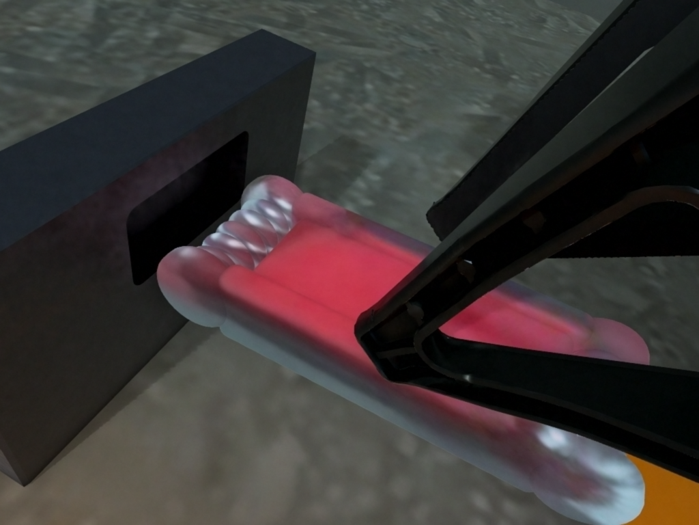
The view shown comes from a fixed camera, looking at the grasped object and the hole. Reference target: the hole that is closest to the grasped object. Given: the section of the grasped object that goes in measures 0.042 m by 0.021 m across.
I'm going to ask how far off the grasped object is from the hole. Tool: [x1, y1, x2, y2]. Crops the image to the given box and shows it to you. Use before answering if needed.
[0, 0, 430, 430]
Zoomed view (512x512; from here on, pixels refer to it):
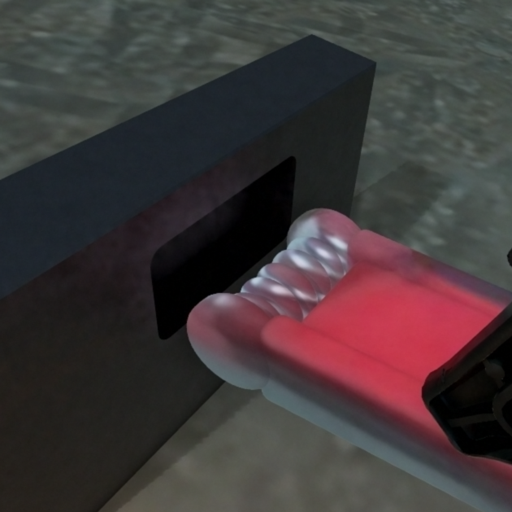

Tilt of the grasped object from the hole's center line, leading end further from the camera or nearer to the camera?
Further

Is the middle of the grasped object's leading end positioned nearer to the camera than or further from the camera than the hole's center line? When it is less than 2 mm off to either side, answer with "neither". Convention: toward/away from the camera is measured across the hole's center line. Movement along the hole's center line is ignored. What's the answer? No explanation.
Further

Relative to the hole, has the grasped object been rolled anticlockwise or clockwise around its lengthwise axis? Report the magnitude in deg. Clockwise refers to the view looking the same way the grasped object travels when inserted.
Anticlockwise, 1.4°

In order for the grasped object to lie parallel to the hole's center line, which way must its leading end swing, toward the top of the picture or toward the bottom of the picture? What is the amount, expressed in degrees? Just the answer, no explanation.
Up, 2.2°

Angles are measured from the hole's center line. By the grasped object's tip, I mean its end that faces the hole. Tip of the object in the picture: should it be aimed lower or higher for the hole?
higher
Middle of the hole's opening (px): (232,243)
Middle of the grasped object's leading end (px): (247,273)
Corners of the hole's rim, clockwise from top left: (148,254), (297,151), (289,234), (159,346)
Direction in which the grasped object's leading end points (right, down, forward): [-0.89, -0.40, 0.21]
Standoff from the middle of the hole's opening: 2.8 mm
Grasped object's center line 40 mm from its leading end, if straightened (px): (406,357)
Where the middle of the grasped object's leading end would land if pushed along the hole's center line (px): (236,268)
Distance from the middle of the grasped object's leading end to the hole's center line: 8.4 mm
